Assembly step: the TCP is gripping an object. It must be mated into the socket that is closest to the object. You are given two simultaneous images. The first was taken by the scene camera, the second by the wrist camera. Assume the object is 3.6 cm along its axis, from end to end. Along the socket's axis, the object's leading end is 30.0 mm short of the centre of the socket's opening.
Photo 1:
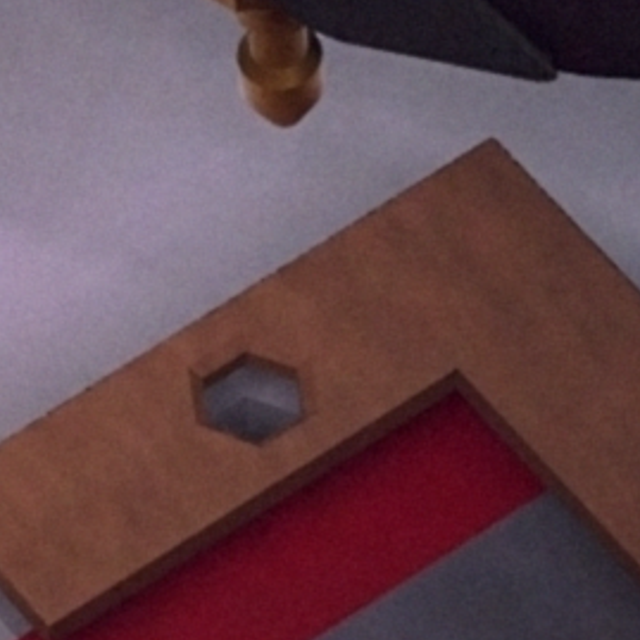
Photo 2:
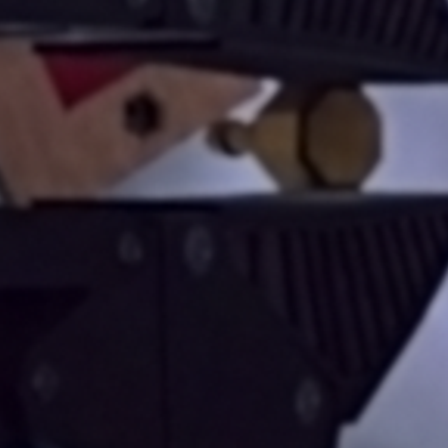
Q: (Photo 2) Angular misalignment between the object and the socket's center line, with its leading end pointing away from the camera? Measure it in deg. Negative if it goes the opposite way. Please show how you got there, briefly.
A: Leading end at (209, 138)
30 mm back along its center line: (318, 137)
If it were straight, that would be at (308, 144)
The difference has a component of 10.4 px away from the camera
At about 5.99 px/mm, that's 10.4 / 5.99 = 1.7 mm
Its back end leans asin(1.7 / 30) = 3° that way, so its leading end points toward the camera
Answer: -3
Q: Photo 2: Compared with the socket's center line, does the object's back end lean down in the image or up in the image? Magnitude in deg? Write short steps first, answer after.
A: Leading end at (209, 138)
30 mm back along its center line: (318, 137)
If it were straight, that would be at (308, 144)
The difference has a component of 7.1 px up in the image
At about 7.21 px/mm, that's 7.1 / 7.21 = 1.0 mm
Its back end leans asin(1.0 / 30) = 2° that way, so its leading end points down in the image
Answer: up, 2°
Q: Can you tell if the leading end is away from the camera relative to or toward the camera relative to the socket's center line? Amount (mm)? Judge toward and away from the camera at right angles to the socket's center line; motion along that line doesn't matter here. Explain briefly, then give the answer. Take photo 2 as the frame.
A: Photo 2: leading end at (209, 138), socket at (143, 117)
Photo 1: leading end at (285, 114), socket at (252, 388)
Let g be the gap along the axis, d the offset away from photo 2's camera, and s the offset downward in photo 2
s ≈ 3.0 mm
In photo 2 it looks 10.4 mm out along the axis: 0.43 g + 0.9 d - 0.01 s = 10.4
In photo 1 it looks 19.3 mm out along the axis: 0.55 g - 0.1 d + 0.83 s = 19.3
Solving: g = 30.1 mm, d = -2.8 mm
Answer: toward, 2.8 mm
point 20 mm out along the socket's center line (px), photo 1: (251, 233)
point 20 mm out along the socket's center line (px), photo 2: (196, 118)
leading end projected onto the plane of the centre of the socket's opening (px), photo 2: (129, 134)
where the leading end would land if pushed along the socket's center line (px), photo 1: (285, 351)
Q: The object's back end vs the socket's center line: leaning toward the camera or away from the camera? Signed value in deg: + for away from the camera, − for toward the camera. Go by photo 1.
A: -2
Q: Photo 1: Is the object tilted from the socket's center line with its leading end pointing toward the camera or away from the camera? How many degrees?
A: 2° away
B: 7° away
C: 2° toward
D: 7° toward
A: A
